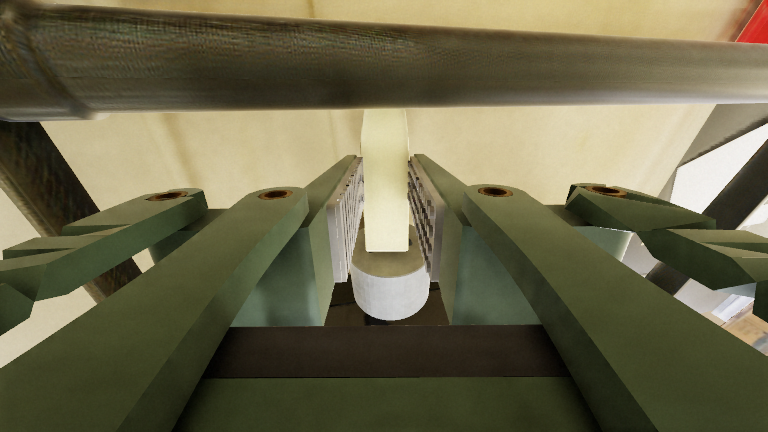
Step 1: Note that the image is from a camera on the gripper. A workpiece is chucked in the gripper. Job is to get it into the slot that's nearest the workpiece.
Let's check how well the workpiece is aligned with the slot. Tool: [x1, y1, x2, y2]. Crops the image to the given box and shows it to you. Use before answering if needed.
[260, 80, 470, 290]
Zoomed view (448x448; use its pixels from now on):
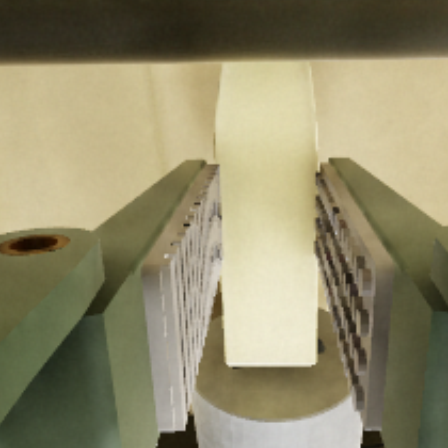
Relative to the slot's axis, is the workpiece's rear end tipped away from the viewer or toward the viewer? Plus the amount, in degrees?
Away, 15 deg
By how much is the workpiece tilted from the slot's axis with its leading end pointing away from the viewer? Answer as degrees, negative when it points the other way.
-15
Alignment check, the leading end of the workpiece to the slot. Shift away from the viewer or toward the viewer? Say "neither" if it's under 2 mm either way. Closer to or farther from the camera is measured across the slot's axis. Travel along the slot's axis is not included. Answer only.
Away
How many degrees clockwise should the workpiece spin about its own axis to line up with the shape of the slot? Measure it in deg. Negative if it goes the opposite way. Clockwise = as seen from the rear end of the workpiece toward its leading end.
-14
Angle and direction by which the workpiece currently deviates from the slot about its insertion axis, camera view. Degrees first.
14° clockwise
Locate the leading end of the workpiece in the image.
[270, 363]
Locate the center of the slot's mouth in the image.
[276, 352]
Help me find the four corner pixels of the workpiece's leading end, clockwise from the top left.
[226, 361], [315, 360], [316, 366], [225, 367]
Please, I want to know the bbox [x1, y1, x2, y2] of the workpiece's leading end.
[225, 360, 316, 367]
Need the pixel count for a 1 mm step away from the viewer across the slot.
2.4
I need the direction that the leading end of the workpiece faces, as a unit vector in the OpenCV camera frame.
[0.02, 0.95, 0.32]
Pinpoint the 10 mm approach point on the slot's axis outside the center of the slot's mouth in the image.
[275, 322]
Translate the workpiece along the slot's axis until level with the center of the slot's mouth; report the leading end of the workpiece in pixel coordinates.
[271, 373]
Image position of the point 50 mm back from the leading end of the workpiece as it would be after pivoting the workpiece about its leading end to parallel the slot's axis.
[263, 175]
